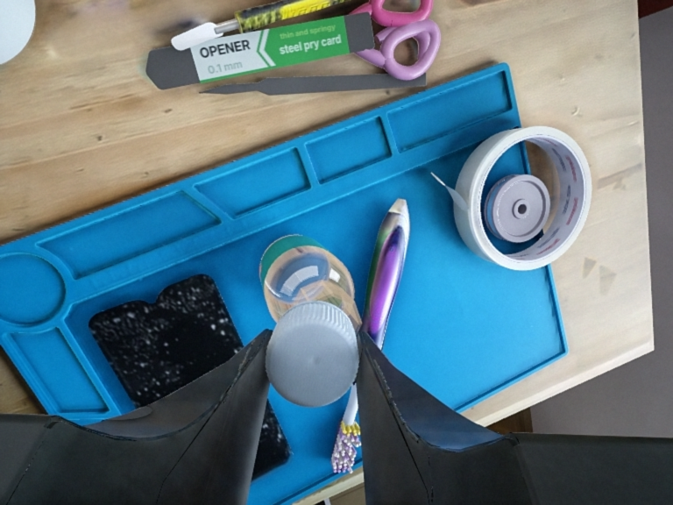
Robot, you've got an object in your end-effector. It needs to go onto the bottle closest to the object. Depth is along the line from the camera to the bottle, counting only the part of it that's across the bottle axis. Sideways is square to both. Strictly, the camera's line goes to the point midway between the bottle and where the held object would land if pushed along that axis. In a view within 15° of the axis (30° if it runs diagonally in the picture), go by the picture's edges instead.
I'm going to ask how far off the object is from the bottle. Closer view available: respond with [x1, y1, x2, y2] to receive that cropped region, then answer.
[200, 250, 360, 410]
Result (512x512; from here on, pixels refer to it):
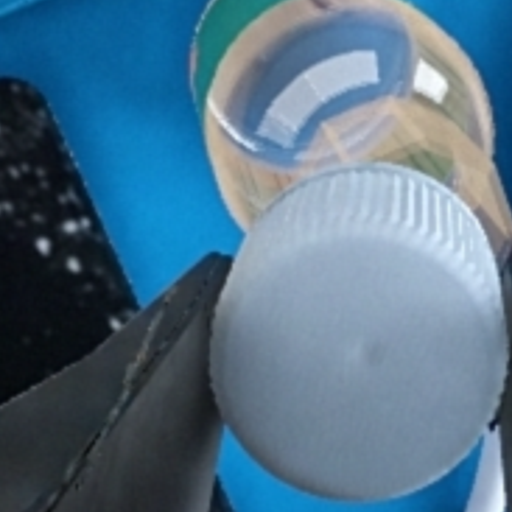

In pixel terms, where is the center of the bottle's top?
(418, 238)

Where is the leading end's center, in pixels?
(366, 288)

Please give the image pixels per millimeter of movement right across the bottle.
7.9

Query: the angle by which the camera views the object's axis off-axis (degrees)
19°

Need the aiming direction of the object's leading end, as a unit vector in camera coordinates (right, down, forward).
[-0.02, -0.11, 0.99]

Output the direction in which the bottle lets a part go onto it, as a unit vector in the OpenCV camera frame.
[-0.26, -0.20, 0.95]

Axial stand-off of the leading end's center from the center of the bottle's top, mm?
6 mm

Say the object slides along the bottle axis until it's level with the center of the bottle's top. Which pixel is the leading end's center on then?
(357, 269)

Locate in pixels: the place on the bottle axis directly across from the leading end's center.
(429, 256)

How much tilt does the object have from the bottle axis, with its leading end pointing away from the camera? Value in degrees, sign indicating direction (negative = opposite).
11

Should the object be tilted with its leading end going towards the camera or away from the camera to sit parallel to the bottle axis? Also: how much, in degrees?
towards, 11°

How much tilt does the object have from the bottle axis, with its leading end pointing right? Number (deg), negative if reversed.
10
